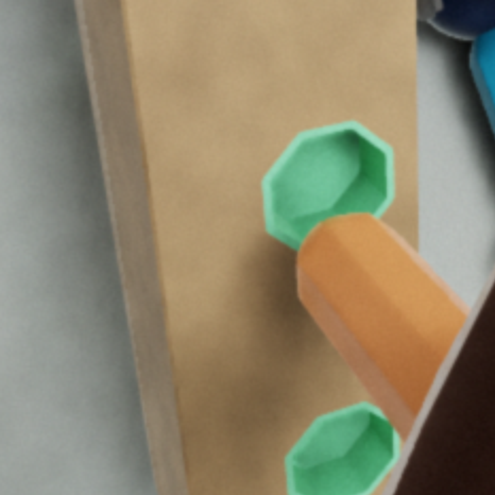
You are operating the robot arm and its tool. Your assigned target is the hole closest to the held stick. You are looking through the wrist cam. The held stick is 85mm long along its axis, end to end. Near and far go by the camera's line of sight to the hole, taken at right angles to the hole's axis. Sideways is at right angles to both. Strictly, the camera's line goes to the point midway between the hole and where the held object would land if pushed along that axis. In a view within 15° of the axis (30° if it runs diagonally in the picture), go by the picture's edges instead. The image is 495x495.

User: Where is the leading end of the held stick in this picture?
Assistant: [332, 246]
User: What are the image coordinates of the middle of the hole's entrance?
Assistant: [330, 189]
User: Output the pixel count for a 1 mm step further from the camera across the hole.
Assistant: 4.7
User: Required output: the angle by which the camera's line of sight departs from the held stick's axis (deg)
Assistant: 38°
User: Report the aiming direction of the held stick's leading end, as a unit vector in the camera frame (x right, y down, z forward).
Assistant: [-0.42, -0.40, 0.82]
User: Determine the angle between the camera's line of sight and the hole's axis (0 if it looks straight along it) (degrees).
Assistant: 36°
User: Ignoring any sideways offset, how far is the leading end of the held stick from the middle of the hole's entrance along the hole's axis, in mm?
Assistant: 15.2 mm
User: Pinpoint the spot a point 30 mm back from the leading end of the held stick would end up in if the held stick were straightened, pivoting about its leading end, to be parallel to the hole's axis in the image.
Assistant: [419, 348]
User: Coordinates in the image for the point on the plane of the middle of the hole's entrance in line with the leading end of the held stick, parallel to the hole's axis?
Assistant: [297, 204]
